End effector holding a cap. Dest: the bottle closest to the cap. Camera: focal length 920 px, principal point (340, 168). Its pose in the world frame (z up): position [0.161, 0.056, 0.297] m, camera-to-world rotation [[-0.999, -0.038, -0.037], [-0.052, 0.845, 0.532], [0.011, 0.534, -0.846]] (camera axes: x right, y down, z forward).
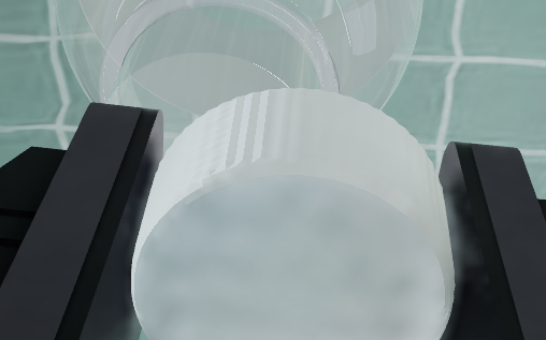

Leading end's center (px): (297, 216)
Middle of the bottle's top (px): (208, 153)
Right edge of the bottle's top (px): (319, 167)
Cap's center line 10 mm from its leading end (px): (294, 277)
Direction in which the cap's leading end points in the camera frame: [0.00, -0.53, 0.85]
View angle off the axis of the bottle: 32.1 deg
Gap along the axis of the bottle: 14.3 mm
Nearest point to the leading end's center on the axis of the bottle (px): (193, 224)
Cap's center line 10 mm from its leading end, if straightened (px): (294, 277)
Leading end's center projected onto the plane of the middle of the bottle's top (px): (301, 146)
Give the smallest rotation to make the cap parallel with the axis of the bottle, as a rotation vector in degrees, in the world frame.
[0, 0, 0]
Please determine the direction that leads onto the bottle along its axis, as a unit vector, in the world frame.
[0.00, 0.00, -1.00]
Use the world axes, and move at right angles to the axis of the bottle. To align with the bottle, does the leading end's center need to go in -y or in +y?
+y
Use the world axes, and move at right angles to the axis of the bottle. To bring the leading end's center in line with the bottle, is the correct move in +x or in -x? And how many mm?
+x, 10.8 mm
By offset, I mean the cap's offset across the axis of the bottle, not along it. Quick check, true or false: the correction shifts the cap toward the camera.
False
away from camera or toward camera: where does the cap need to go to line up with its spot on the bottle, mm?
away from camera, 2.6 mm
